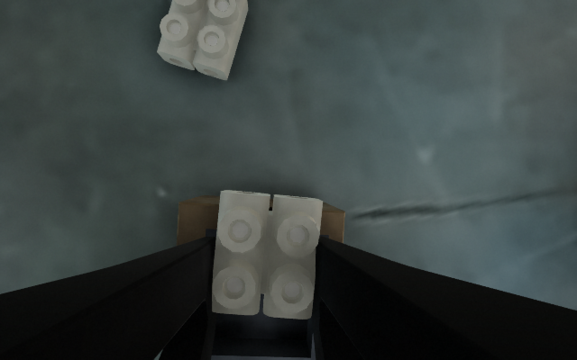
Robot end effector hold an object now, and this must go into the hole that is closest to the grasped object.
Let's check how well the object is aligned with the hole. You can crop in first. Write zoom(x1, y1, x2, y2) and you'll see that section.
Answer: zoom(50, 10, 400, 360)
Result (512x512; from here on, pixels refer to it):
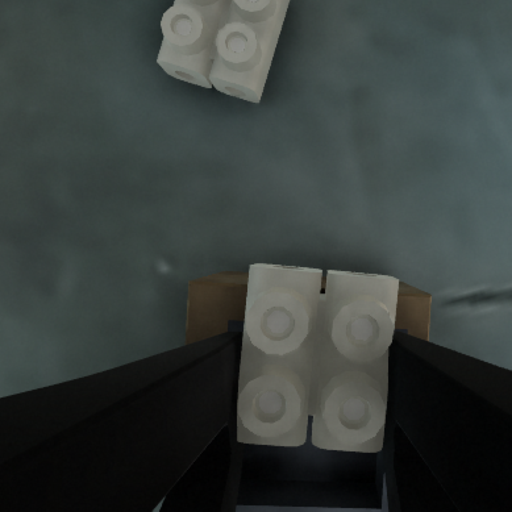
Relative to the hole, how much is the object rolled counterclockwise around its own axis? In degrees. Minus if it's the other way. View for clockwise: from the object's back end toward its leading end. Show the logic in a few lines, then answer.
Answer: Across its leading end, its midline runs from x=251, y=338 to x=382, y=350
Matched to the hole, that would run from x=251, y=341 to x=382, y=347
So it's rolled about 2° clockwise
=> -2
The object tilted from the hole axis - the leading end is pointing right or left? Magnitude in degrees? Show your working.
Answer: Leading end at x=317, y=344
10 mm back along its center line: x=316, y=359
If it were straight, that would be at x=317, y=359
The difference has a component of 0.7 px left
At about 7.4 px/mm, that's 0.7 / 7.4 = 0.1 mm
Its back end leans asin(0.1 / 10) = 1° that way, so its leading end points right
=> 1 deg right
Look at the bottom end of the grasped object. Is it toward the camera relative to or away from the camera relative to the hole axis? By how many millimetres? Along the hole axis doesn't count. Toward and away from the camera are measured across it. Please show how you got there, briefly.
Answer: Leading end at x=317, y=344, hole at x=313, y=424
Gap along the axis ≈ 3.6 mm
Pushed straight in, it lands at x=317, y=340
Its miss has a component of 84.4 px toward the camera
Scale that way ≈ 6.1 px/mm
Offset = 84.4 / 6.1 = 13.8 mm
=> 13.8 mm toward
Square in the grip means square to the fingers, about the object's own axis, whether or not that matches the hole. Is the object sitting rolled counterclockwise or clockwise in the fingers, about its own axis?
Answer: Clockwise
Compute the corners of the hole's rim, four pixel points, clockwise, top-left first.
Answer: x=242, y=338, x=391, y=345, x=381, y=508, x=232, y=504
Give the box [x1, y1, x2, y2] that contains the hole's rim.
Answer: [232, 338, 391, 508]
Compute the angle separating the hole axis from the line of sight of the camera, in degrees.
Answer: 21
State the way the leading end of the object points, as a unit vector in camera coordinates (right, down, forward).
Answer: [-0.05, -0.01, 1.00]
